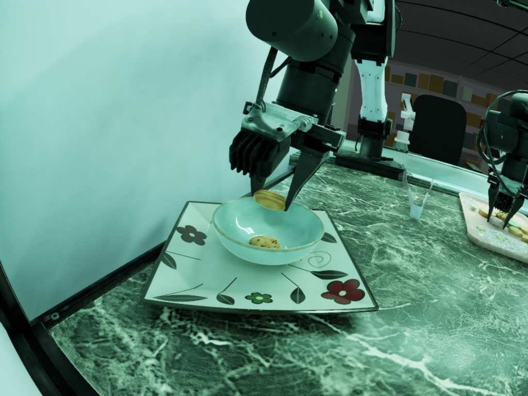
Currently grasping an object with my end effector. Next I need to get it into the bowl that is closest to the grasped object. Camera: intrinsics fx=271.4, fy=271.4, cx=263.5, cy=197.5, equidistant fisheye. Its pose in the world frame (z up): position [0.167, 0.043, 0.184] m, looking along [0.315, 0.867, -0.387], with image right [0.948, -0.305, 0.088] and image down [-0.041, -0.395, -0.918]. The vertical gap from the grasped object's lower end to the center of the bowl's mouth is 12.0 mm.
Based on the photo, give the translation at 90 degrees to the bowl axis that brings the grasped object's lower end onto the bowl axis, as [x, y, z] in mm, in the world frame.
[-5.2, -17.0, 0.0]
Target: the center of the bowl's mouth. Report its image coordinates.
(269, 218)
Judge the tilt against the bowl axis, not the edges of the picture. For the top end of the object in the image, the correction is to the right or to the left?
left
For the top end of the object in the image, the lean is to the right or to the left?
right
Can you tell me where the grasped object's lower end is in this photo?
(269, 202)
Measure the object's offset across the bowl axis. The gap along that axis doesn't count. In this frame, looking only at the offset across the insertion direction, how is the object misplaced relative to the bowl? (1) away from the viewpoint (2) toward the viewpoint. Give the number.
1
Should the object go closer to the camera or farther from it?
Closer
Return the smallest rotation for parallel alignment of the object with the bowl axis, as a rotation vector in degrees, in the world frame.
[-4, -11, 0]
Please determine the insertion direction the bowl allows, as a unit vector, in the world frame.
[0.00, 0.00, -1.00]
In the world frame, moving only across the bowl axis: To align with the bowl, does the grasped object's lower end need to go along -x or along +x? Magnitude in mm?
-x, 5.2 mm
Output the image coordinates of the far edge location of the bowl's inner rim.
(271, 198)
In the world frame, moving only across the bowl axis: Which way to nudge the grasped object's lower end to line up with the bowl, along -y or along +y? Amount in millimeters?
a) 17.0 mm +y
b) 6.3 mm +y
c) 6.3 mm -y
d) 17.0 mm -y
d
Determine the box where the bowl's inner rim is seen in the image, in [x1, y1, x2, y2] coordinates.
[215, 197, 322, 248]
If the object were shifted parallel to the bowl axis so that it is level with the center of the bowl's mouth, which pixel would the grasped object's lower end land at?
(268, 211)
